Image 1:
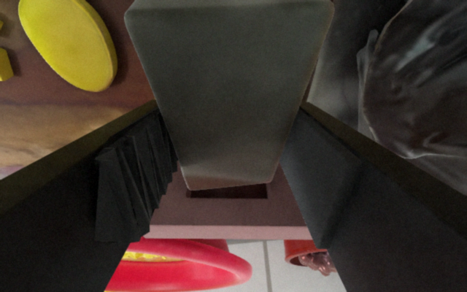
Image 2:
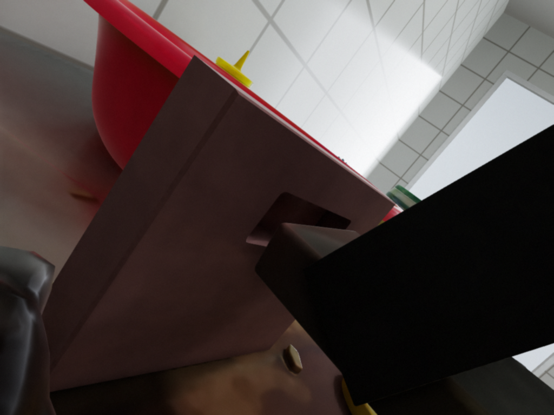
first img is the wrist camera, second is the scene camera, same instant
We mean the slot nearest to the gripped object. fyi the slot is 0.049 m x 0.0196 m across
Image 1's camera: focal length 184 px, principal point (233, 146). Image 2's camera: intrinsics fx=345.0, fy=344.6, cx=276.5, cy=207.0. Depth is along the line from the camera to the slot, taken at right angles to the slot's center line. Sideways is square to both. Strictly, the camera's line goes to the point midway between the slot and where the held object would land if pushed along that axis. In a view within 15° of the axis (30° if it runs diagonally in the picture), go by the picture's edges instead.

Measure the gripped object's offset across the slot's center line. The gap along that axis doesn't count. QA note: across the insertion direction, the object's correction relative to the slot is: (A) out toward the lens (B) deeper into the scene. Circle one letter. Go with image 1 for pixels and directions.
A

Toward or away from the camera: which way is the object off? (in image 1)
Away from the camera

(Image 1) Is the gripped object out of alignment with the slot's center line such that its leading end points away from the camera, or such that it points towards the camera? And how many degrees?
Away, 4.0°

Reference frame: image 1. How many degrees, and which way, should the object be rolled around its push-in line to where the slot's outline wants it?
7.0° clockwise.

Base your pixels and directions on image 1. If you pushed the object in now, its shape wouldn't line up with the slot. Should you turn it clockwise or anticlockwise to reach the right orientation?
Turn it clockwise.

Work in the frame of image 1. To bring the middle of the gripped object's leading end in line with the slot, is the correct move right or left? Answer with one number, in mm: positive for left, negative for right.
0
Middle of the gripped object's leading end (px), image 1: (228, 174)
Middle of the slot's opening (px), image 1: (228, 183)
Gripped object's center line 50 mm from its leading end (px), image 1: (228, 106)
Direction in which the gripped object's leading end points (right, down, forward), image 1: [-0.02, 0.63, 0.78]
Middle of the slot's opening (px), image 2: (306, 230)
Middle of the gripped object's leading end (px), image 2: (309, 246)
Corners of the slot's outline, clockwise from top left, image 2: (283, 190), (352, 221), (321, 257), (243, 242)
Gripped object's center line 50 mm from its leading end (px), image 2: (436, 365)
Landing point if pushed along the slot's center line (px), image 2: (300, 236)
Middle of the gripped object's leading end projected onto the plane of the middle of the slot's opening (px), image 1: (228, 178)

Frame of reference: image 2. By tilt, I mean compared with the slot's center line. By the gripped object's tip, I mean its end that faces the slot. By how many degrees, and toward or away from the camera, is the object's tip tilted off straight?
1.5 degrees, away from the camera.

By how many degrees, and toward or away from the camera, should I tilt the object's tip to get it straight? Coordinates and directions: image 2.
1.5 degrees, toward the camera.
